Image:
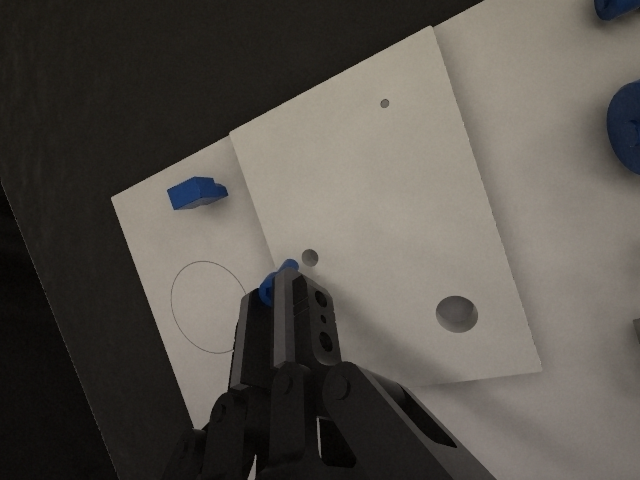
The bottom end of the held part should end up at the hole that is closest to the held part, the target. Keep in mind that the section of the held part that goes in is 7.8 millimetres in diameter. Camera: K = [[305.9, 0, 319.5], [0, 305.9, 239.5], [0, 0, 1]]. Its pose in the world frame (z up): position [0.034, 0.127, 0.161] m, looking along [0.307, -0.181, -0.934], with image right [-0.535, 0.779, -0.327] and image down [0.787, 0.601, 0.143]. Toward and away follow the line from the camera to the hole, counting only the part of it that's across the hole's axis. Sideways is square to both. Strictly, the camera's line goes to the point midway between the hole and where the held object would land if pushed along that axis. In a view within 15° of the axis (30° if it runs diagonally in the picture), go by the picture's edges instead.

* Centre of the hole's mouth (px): (309, 258)
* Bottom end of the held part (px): (291, 265)
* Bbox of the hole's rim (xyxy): [301, 249, 318, 266]
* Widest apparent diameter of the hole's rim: 18 px
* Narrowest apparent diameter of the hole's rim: 16 px
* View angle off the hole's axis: 24.1 deg
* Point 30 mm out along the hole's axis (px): (283, 272)
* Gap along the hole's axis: 12.3 mm
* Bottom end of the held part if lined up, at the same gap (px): (300, 263)
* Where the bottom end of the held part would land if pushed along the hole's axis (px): (301, 260)
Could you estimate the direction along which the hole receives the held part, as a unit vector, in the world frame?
[0.00, 0.00, -1.00]
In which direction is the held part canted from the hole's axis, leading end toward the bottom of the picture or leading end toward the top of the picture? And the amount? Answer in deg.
Unclear from this view: somewhere between 18.0 deg up and 19.0 deg down. I'd look again from closer, or from another side.
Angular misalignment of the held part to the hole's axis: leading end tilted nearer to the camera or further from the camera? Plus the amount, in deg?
Hard to tell from this view: somewhere between 11.0 deg nearer and 26.0 deg further. I'd look again from closer, or from another side.
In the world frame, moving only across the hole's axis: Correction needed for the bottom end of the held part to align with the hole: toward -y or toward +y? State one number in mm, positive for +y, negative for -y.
2.9
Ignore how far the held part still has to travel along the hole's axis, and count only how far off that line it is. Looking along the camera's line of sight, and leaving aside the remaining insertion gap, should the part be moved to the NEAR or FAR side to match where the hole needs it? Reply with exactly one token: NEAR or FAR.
NEAR
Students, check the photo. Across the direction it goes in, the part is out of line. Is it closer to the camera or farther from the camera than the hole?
Farther
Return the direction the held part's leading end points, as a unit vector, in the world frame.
[-0.07, -0.23, -0.97]
